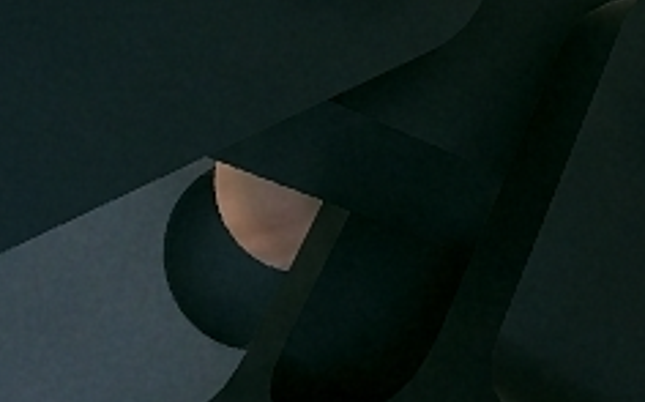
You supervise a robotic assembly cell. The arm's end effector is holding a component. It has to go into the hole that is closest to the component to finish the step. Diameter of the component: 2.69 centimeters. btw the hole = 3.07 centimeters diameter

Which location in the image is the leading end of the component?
(297, 184)

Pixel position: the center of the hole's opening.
(257, 252)

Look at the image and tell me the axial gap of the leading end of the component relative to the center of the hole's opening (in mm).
14.1 mm

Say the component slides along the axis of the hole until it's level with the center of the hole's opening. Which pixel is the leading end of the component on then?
(252, 198)

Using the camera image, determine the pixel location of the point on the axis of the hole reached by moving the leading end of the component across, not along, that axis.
(302, 241)

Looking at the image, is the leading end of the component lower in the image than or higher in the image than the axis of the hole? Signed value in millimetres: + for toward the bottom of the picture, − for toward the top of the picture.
-8.6

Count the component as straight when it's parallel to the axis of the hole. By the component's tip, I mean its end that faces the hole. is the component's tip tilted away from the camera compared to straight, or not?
yes

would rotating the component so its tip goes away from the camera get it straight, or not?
no

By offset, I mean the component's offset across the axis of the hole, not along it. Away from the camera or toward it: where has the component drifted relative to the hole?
Away from it

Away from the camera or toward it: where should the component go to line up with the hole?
Toward it
